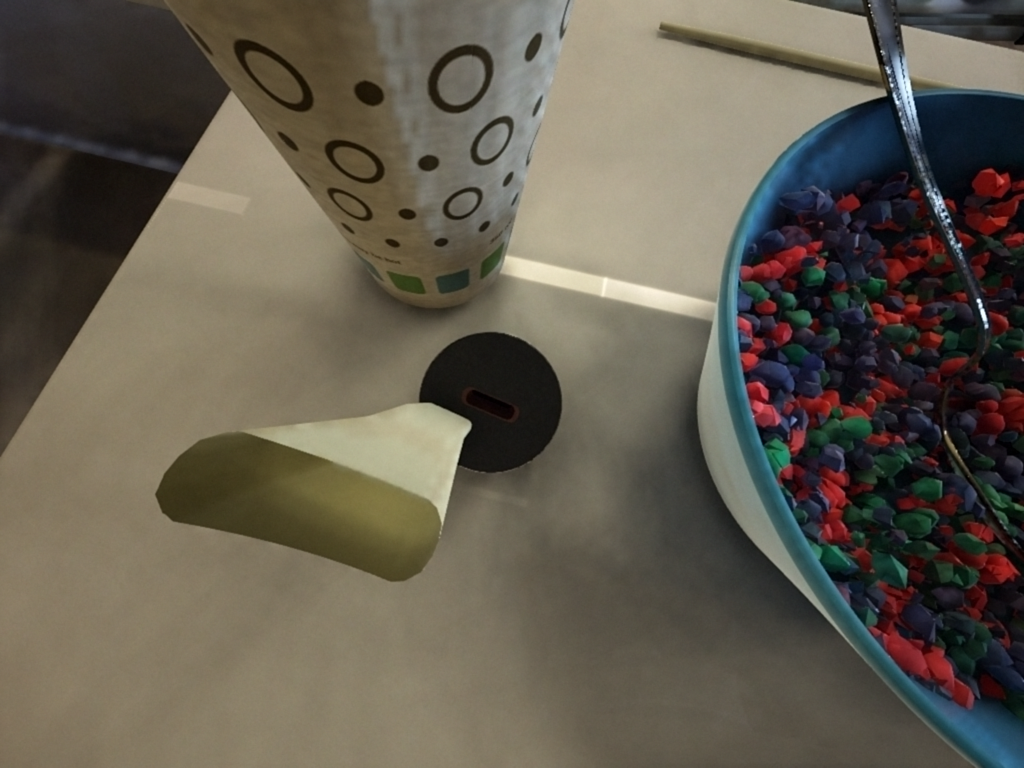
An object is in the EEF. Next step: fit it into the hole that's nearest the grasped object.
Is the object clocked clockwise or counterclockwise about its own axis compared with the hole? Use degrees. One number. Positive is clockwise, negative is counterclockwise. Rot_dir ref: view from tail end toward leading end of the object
1.6
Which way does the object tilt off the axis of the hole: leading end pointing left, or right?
Left
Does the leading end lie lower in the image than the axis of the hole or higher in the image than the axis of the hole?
Lower
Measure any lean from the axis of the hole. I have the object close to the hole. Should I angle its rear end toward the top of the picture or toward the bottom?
Bottom
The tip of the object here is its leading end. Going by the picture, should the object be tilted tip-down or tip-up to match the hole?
tip-up
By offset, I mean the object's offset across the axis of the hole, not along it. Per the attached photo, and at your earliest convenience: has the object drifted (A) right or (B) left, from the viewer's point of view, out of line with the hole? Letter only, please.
B
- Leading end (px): (448, 417)
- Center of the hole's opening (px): (490, 404)
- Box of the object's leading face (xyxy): [428, 405, 467, 429]
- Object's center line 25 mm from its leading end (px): (432, 421)
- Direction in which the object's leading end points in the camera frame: [-0.06, 0.06, 1.00]
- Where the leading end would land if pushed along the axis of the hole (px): (451, 413)
